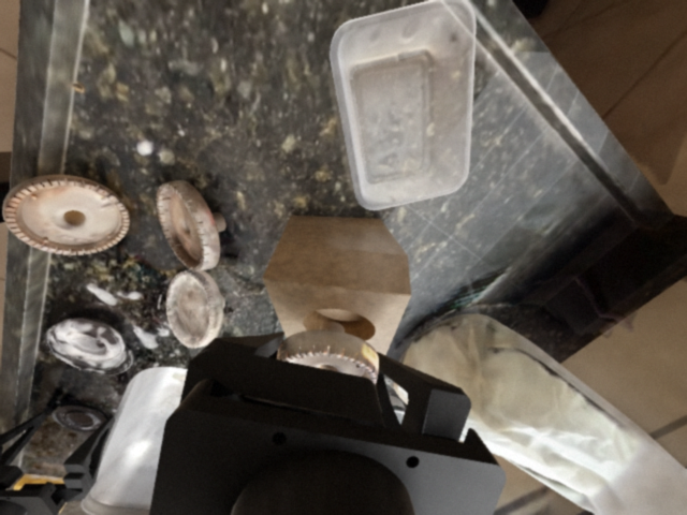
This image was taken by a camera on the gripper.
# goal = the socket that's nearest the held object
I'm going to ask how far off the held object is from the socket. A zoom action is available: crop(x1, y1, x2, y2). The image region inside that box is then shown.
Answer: crop(240, 220, 420, 400)
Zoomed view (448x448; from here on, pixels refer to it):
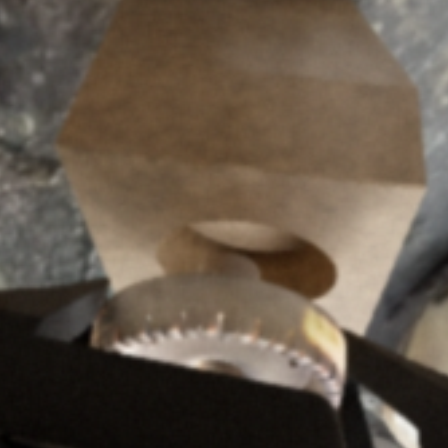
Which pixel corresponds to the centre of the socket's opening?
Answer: (245, 268)
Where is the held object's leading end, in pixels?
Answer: (229, 269)
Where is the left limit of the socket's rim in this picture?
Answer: (155, 254)
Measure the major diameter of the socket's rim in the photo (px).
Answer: 183
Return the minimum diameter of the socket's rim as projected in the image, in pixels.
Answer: 82
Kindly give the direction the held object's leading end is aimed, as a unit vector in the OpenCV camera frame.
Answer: [0.07, -0.63, 0.77]
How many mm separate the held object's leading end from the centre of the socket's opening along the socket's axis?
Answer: 5.9 mm
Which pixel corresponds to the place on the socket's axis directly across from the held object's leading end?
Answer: (243, 285)
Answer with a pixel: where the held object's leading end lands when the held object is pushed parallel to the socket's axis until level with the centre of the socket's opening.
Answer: (232, 252)
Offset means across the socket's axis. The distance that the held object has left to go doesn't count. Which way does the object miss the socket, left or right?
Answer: left
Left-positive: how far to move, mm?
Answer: -5.2 mm
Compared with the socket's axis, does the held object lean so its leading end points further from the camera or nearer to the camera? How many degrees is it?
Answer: 8° further
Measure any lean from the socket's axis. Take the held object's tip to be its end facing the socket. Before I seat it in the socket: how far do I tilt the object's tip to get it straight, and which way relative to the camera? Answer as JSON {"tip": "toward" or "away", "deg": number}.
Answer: {"tip": "toward", "deg": 8}
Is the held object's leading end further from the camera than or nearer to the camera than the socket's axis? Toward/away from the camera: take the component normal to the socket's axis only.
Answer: nearer
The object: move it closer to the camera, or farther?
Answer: Farther
